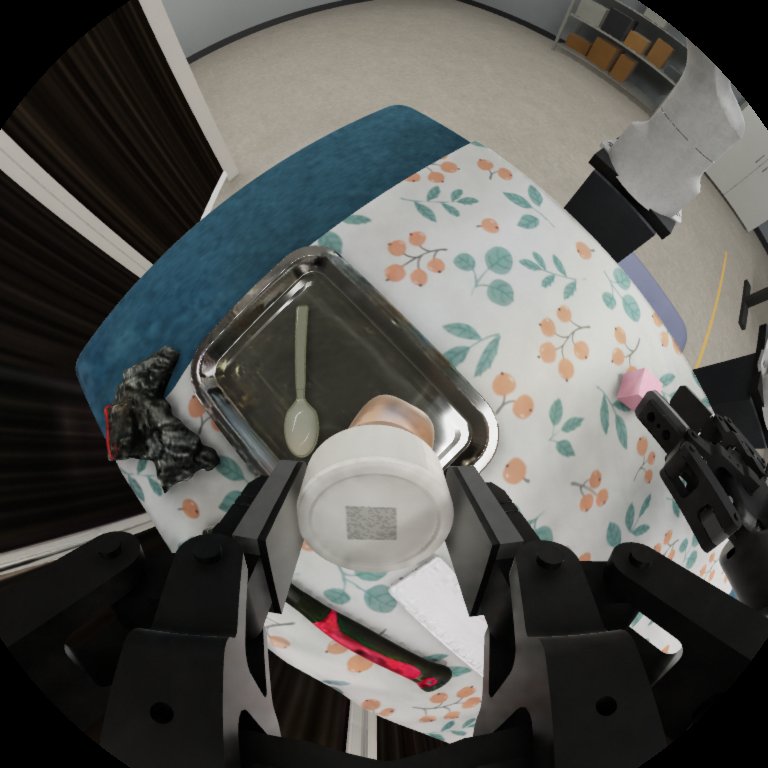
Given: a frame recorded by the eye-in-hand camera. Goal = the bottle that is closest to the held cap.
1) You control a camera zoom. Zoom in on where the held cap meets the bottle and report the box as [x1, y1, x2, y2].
[280, 390, 490, 600]
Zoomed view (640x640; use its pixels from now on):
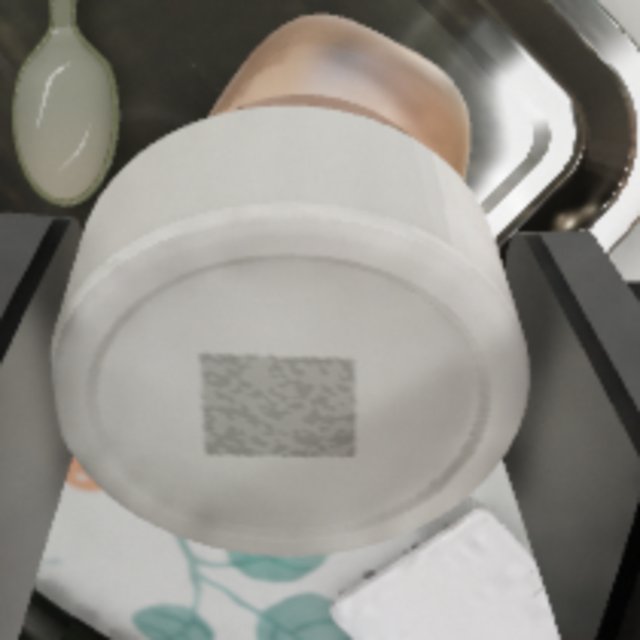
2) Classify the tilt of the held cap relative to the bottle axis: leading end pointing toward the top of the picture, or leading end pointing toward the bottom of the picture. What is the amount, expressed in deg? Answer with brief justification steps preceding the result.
Leading end at (287, 291)
10 mm back along its center line: (288, 357)
If it were straight, that would be at (287, 311)
The difference has a component of 48.6 px toward the bottom of the picture
At about 10.81 px/mm, that's 48.6 / 10.81 = 4.5 mm
Its tail end leans asin(4.5 / 10) = 27° that way, so its leading end points toward the top of the picture
Answer: up, 27°
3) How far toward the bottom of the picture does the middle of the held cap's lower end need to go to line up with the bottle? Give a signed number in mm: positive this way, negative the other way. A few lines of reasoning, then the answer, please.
Leading end at (287, 291), bottle at (303, 254)
Gap along the axis ≈ 15.9 mm
Pushed straight on, it lands at (288, 267)
Its miss has a component of 13.5 px toward the bottom of the picture
Scale that way ≈ 8.56 px/mm
Offset = 13.5 / 8.56 = 1.6 mm
Answer: -1.6
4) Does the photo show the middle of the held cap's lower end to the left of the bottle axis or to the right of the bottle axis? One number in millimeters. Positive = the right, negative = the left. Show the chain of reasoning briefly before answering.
Leading end at (287, 291), bottle at (303, 254)
Gap along the axis ≈ 15.9 mm
Pushed straight on, it lands at (288, 267)
Its miss has a component of 14.9 px to the left
Scale that way ≈ 8.77 px/mm
Offset = 14.9 / 8.77 = 1.7 mm
Answer: -1.7
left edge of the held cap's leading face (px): (79, 287)
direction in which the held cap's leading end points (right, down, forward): [-0.03, -0.32, 0.95]
